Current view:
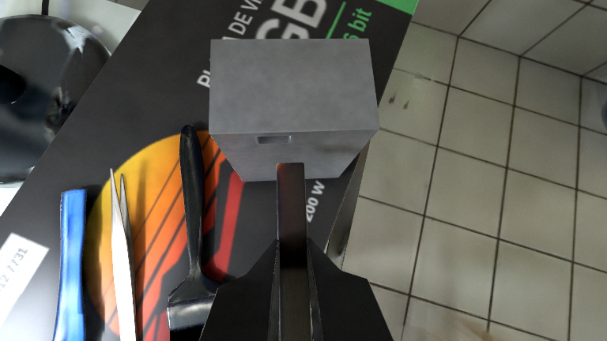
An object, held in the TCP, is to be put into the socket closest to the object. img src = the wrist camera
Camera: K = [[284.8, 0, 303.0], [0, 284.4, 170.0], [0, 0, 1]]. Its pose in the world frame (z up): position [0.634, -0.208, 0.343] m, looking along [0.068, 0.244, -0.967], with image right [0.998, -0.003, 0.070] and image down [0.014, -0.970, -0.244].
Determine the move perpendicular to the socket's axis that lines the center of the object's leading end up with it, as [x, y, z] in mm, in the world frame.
[-5.5, -0.3, 4.4]
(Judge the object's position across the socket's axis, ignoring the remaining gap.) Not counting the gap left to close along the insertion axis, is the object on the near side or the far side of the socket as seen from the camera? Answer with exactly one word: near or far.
far
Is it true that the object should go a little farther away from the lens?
No
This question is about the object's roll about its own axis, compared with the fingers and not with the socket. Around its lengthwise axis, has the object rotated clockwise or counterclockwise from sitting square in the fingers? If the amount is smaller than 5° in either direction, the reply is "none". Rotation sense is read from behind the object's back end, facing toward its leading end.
none
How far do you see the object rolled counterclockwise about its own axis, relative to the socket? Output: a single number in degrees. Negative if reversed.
1.6
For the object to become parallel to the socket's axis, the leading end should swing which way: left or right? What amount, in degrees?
1.1° left
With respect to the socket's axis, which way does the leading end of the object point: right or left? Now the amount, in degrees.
1.1° right
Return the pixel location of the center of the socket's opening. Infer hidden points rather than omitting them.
(274, 139)
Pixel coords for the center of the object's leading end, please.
(290, 164)
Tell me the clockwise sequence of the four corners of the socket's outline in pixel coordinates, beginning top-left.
(256, 136), (291, 135), (290, 142), (258, 144)
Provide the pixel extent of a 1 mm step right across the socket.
2.8
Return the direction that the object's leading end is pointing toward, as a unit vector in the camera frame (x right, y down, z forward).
[-0.04, -0.97, 0.24]
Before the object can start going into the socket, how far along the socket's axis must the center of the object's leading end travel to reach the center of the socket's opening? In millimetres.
8.1 mm
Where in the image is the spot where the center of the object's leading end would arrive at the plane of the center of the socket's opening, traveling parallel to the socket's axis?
(289, 143)
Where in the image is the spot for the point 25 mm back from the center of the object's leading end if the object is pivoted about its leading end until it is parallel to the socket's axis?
(293, 233)
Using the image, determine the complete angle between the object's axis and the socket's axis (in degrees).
1.1
